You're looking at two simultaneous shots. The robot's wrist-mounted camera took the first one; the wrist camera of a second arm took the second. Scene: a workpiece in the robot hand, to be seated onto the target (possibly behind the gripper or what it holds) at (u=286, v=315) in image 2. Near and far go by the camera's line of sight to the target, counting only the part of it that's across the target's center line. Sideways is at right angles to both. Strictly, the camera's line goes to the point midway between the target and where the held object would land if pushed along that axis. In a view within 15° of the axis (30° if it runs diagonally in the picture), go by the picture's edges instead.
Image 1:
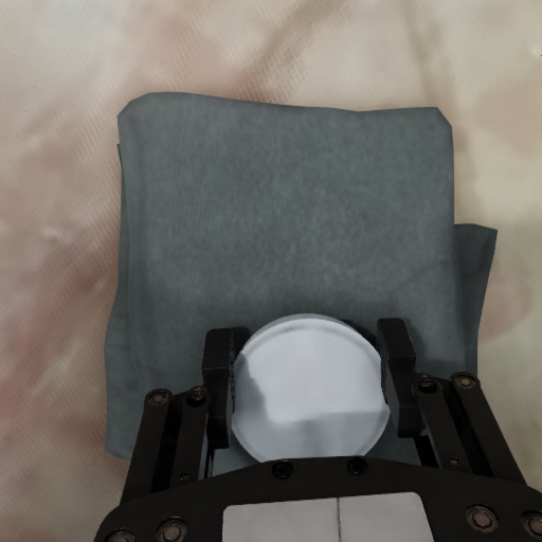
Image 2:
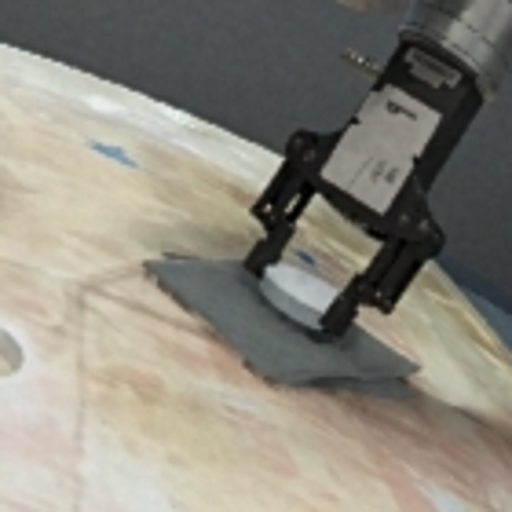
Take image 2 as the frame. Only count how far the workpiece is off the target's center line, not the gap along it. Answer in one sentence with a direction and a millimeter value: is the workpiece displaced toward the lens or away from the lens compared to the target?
It is displaced 16.5 mm away from the lens.

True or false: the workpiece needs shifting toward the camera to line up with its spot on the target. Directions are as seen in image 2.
True

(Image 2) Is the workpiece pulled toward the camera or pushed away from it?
pushed

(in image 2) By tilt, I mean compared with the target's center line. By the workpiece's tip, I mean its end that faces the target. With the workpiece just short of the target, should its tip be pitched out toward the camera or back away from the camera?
Out toward the camera

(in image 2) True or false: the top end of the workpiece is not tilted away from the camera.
True

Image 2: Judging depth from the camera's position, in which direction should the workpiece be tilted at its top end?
Away from the camera's position

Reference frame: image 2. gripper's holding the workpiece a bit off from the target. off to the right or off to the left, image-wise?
to the right

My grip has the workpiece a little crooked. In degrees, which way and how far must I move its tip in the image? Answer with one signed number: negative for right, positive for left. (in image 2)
2°

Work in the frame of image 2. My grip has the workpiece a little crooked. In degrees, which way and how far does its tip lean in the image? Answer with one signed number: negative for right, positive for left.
-2°
